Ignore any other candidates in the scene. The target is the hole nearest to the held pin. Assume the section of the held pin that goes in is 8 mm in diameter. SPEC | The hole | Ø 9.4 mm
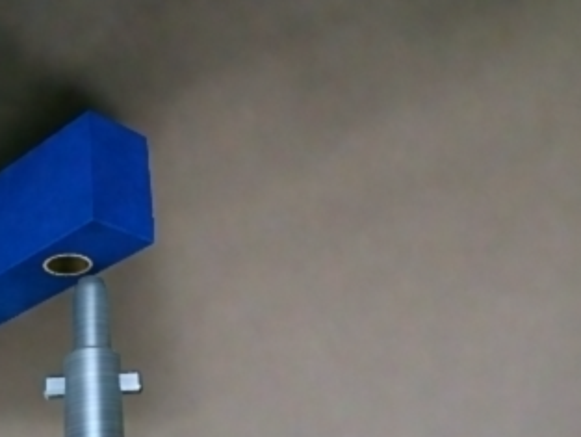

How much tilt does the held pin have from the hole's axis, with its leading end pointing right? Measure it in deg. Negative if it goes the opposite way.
1
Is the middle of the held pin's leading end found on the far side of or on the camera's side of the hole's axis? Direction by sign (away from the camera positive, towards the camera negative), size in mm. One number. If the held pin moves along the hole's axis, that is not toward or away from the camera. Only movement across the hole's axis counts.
1.8
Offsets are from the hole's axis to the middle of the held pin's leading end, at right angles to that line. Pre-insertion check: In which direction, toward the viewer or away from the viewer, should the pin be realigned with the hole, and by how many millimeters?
Toward the viewer, 1.8 mm
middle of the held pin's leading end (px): [90, 280]
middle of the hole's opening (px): [67, 265]
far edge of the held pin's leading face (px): [90, 286]
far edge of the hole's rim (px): [68, 274]
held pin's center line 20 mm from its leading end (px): [92, 366]
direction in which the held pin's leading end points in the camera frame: [-0.05, -0.81, 0.59]
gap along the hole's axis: 3.1 mm
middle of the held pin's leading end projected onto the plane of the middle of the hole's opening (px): [90, 267]
